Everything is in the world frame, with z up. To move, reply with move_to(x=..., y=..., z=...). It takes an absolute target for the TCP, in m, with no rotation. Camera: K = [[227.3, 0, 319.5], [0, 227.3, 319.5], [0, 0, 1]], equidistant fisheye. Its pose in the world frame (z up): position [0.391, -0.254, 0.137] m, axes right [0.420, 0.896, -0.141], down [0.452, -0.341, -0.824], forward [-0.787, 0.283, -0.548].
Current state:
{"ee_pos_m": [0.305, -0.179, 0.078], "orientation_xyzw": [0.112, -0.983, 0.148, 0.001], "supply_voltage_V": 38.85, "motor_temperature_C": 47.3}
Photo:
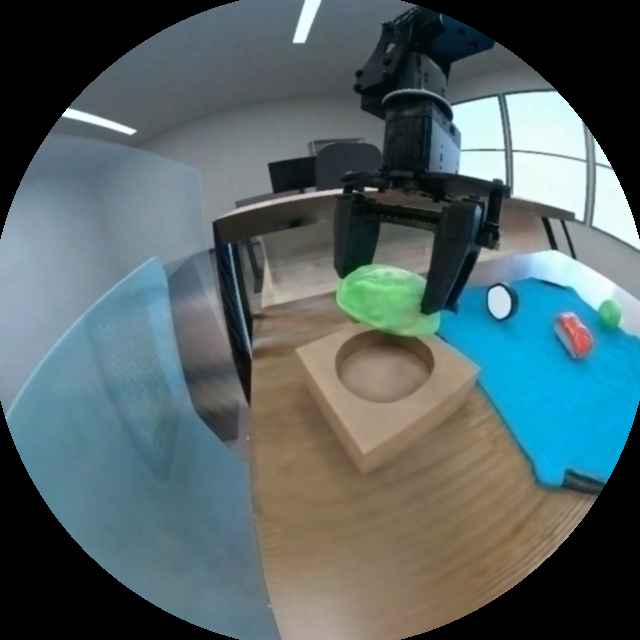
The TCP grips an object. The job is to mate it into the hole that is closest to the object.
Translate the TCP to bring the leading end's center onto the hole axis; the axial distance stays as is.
move_to(x=0.311, y=-0.184, z=0.078)
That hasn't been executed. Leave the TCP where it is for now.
move_to(x=0.305, y=-0.179, z=0.078)
